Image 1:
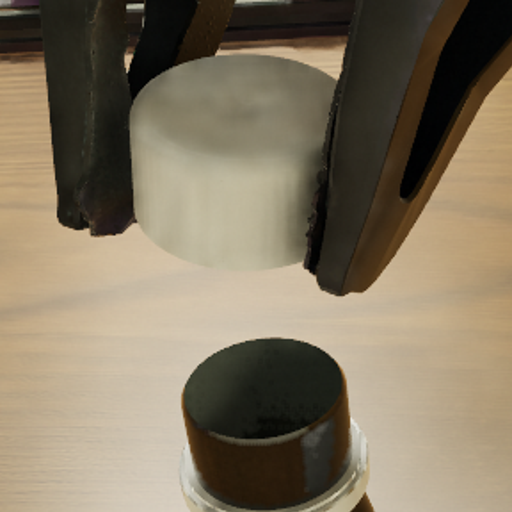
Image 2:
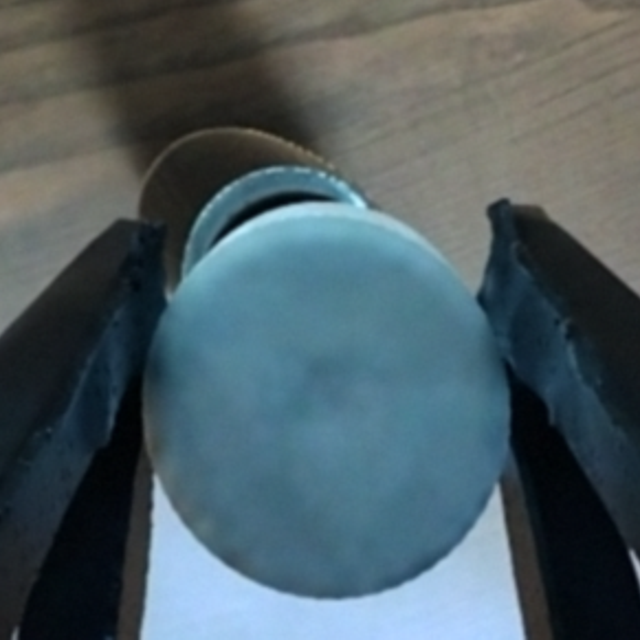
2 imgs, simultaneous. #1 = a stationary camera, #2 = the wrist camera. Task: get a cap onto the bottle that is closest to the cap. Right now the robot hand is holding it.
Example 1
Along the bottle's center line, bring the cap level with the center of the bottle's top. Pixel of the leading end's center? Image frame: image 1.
[270, 377]

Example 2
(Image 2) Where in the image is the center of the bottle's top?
[298, 291]

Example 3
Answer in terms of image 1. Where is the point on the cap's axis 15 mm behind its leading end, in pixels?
[244, 108]

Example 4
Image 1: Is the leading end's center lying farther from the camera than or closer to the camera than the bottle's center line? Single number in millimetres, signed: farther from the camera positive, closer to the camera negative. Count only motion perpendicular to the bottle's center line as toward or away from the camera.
1.8

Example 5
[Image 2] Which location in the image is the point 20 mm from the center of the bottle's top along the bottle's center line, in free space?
[314, 320]

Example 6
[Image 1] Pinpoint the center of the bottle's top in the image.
[263, 385]

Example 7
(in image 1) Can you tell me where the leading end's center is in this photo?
[246, 204]

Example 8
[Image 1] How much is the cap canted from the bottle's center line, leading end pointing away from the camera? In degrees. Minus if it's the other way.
4.5

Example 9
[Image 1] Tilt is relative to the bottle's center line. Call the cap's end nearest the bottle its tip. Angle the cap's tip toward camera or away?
toward

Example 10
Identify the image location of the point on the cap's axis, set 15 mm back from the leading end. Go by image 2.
[323, 405]

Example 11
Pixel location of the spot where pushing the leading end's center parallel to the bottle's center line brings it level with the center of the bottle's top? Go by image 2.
[297, 309]

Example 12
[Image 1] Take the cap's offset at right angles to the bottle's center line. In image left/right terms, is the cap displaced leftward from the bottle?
No

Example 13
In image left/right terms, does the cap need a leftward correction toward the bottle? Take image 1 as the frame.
Yes

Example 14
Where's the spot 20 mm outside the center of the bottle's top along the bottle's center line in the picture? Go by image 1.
[247, 275]

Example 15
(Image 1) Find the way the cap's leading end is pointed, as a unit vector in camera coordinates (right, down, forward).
[-0.03, 0.77, 0.64]

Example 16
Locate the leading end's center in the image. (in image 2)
[325, 364]

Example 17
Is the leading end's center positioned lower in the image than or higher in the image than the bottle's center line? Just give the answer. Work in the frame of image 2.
Lower

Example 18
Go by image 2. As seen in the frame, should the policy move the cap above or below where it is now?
Above
